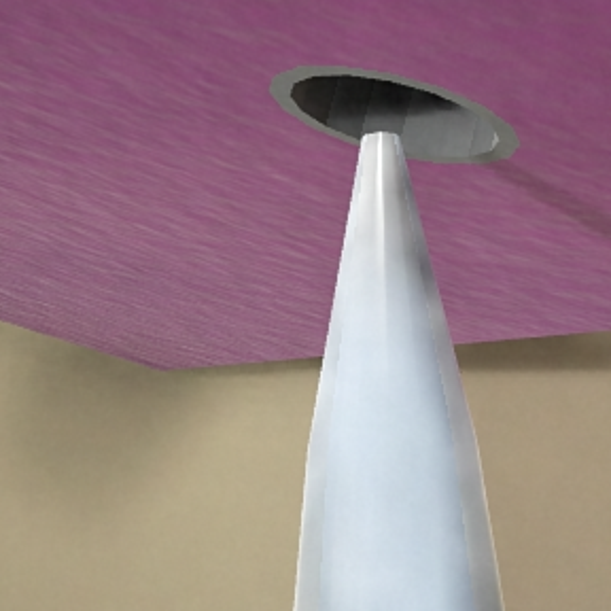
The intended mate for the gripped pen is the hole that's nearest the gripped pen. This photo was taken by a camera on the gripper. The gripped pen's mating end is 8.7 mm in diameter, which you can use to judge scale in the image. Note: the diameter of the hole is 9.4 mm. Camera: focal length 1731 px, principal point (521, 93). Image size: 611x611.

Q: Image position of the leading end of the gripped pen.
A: (380, 137)
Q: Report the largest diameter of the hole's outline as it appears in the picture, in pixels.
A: 212 px
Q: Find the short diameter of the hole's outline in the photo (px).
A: 65 px
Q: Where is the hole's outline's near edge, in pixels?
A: (403, 83)
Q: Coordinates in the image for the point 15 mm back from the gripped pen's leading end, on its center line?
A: (394, 495)
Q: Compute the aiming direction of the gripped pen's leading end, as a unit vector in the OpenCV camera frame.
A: [-0.06, -0.95, 0.30]
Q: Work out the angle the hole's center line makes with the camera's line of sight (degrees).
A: 72°
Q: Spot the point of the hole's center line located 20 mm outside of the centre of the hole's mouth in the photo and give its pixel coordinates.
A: (278, 574)
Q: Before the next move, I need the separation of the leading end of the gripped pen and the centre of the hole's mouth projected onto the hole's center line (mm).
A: 1.7 mm
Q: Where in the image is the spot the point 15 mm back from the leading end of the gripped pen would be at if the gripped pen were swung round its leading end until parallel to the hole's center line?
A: (292, 485)
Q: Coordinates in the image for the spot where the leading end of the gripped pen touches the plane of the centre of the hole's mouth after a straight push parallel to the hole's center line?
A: (390, 101)
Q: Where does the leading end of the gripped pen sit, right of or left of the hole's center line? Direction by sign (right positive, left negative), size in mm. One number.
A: -0.4
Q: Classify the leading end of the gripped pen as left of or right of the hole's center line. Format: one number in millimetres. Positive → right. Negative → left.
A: -0.4
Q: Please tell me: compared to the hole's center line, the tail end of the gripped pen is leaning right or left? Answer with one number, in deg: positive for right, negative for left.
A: 16
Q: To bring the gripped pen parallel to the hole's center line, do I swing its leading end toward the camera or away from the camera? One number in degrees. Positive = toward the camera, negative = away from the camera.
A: 0
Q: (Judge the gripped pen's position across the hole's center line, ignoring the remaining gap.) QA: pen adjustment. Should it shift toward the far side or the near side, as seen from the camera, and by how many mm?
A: Far side, 2.1 mm
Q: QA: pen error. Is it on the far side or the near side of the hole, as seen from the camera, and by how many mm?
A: Near side, 2.1 mm
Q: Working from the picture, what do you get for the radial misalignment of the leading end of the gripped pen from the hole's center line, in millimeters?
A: 2.1 mm
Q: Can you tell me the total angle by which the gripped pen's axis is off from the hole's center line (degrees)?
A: 16°
